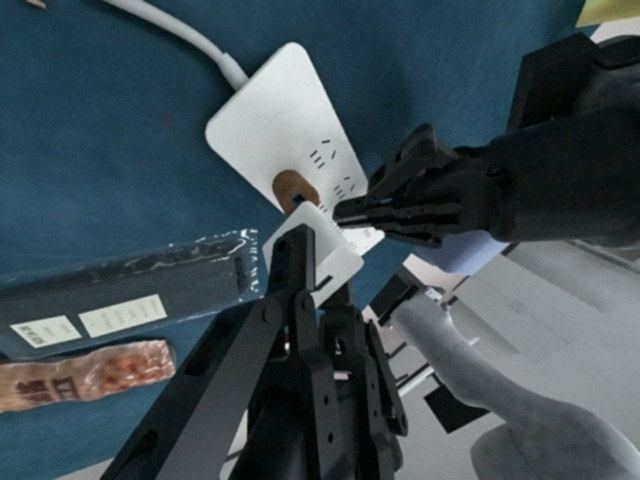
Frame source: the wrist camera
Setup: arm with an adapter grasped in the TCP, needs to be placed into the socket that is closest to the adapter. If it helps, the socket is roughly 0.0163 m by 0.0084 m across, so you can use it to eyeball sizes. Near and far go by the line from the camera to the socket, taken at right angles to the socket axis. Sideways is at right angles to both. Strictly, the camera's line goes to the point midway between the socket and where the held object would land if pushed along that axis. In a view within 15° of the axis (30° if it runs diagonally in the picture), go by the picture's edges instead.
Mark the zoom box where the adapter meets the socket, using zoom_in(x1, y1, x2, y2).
zoom_in(250, 160, 350, 260)
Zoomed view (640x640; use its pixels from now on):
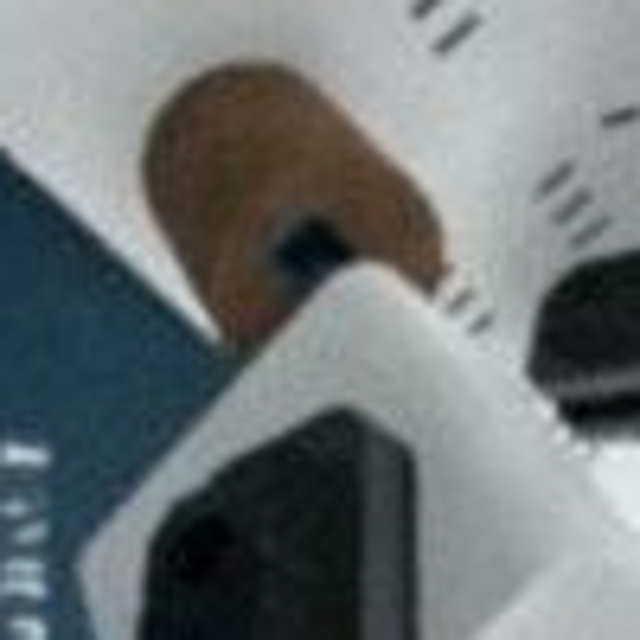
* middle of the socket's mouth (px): (331, 280)
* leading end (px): (341, 304)
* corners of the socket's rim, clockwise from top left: (264, 260), (317, 212), (393, 298), (344, 342)
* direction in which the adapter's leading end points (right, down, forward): [-0.38, -0.60, 0.70]
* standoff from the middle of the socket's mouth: 2.0 mm
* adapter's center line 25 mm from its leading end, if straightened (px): (419, 410)
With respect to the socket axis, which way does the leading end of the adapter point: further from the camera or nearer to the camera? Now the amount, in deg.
0.4° nearer
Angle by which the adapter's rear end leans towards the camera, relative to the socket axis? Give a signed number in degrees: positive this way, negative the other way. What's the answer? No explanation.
-0.4
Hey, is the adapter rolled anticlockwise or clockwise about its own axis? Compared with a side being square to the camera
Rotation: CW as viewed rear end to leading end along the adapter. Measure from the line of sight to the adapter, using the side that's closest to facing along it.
anticlockwise
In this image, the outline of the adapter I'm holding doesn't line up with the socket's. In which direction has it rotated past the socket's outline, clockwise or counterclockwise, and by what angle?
Counterclockwise, 8.0°.
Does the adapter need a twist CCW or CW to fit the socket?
It needs an 8.0° twist CW.
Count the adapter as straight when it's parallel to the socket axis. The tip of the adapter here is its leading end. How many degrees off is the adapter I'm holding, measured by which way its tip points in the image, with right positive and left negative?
1.5°
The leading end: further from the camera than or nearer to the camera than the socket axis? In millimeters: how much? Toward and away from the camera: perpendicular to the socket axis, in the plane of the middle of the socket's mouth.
2.4 mm further
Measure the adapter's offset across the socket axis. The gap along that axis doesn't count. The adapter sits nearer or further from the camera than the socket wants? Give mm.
Further, 2.4 mm.
